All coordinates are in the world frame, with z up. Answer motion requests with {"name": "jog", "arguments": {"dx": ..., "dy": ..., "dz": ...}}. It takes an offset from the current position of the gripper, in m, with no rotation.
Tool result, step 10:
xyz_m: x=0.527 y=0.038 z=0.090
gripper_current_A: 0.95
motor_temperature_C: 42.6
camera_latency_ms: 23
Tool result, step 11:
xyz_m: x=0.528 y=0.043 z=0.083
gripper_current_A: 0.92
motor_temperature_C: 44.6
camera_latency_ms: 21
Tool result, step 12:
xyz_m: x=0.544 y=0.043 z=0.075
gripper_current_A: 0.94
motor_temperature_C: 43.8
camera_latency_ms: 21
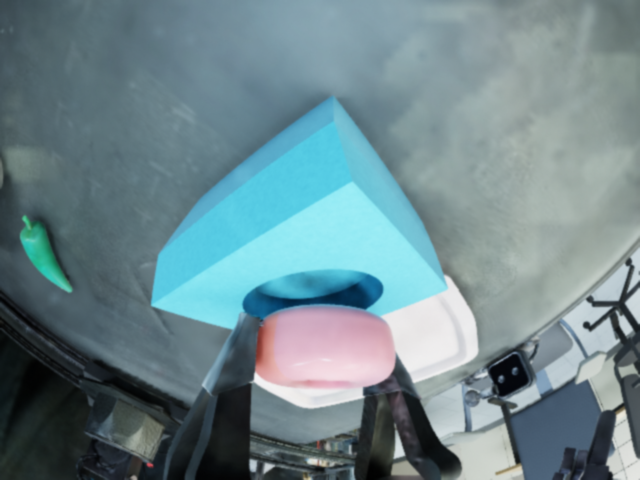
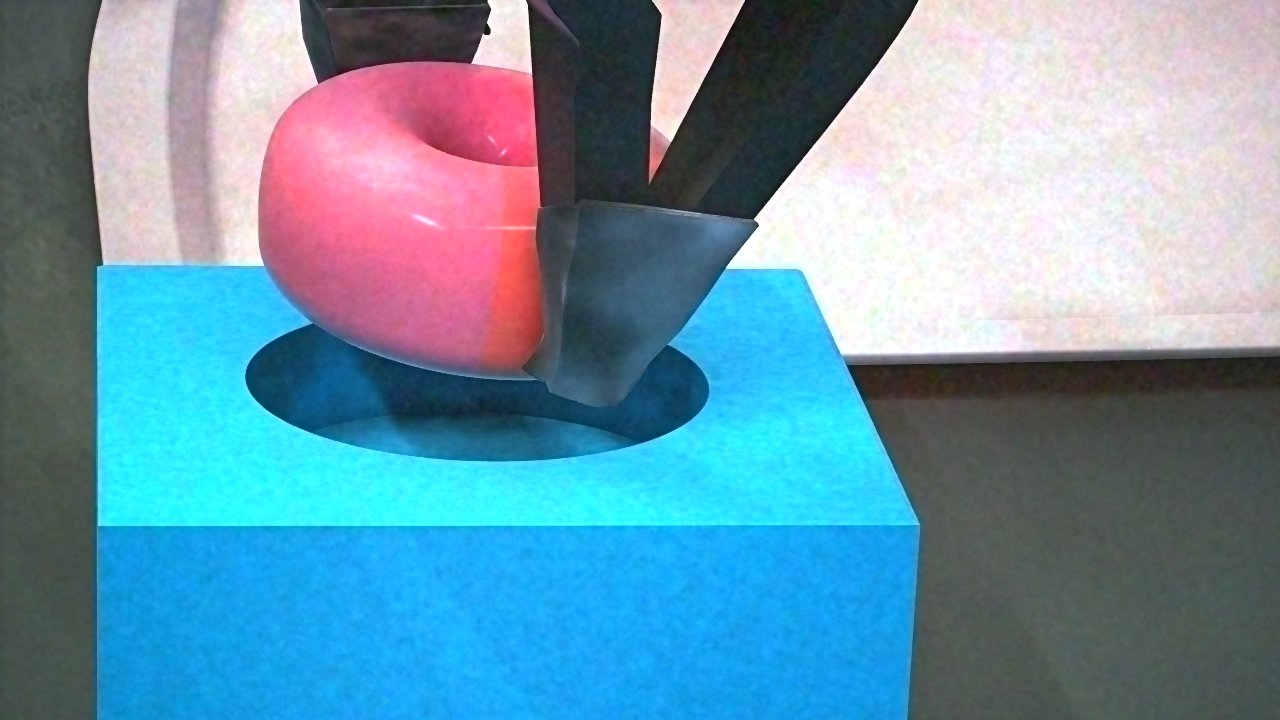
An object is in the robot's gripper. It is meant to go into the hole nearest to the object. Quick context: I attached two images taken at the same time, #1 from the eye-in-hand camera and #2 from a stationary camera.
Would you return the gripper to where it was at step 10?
{"name": "jog", "arguments": {"dx": -0.017, "dy": -0.005, "dz": 0.015}}
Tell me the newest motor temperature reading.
43.8 C
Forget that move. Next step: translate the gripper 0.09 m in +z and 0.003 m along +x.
{"name": "jog", "arguments": {"dx": 0.003, "dy": 0.000, "dz": 0.090}}
